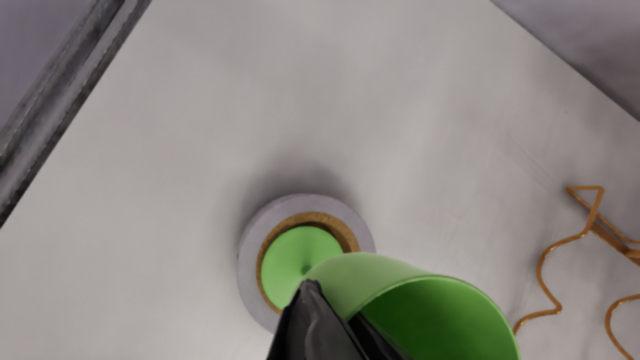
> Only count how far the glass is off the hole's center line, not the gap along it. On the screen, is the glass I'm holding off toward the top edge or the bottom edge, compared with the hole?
bottom
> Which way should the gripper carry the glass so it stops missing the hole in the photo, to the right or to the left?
It should carry it to the right.
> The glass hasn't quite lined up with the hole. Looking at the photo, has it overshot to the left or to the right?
It has overshot to the left.
